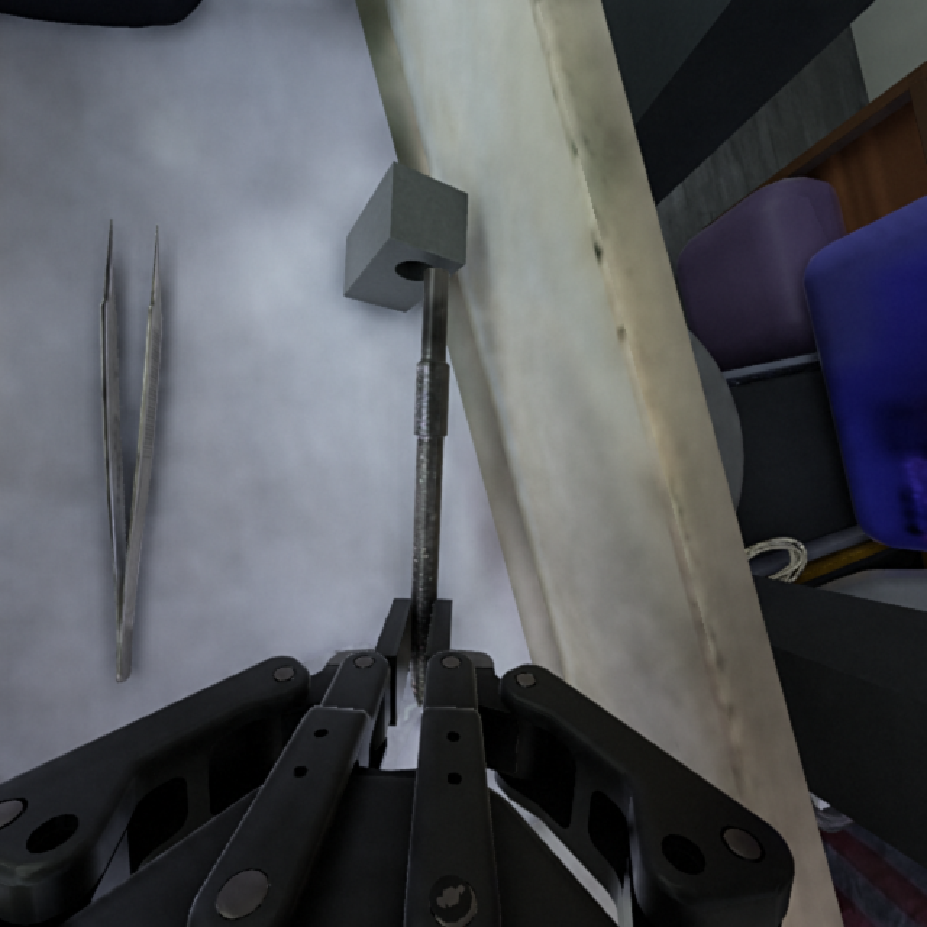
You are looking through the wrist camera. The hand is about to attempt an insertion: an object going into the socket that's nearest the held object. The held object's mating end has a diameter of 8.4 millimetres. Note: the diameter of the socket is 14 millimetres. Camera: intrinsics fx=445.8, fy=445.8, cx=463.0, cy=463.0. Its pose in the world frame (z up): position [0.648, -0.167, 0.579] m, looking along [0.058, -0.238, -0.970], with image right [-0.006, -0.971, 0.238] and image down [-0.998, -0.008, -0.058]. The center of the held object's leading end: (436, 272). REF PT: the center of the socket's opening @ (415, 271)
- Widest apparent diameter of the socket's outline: 41 px
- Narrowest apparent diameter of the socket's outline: 20 px
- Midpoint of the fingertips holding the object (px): (423, 625)
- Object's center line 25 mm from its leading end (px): (433, 349)
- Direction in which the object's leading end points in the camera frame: [0.05, -1.00, -0.08]
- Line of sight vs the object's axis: 72°
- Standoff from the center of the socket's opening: 3 mm
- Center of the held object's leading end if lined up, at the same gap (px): (415, 279)
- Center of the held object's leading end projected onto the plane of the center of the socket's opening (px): (437, 263)
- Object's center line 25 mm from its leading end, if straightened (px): (434, 346)
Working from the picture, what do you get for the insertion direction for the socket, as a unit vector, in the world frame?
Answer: [1.00, -0.04, 0.00]
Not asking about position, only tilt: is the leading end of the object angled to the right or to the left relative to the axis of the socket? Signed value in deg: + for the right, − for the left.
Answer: 0
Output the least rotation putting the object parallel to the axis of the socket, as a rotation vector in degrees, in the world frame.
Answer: [0, 8, -1]
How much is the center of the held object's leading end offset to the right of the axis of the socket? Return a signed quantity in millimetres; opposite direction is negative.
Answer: 7
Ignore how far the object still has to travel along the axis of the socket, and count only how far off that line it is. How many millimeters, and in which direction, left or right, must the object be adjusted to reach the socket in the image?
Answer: 7 mm, left
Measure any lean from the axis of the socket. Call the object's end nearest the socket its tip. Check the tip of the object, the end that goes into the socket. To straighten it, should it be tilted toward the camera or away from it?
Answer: Away from it
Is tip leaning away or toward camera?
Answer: toward
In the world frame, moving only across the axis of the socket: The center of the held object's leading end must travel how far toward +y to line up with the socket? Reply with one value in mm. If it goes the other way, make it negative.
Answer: 6
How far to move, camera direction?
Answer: 6 mm away from the camera.
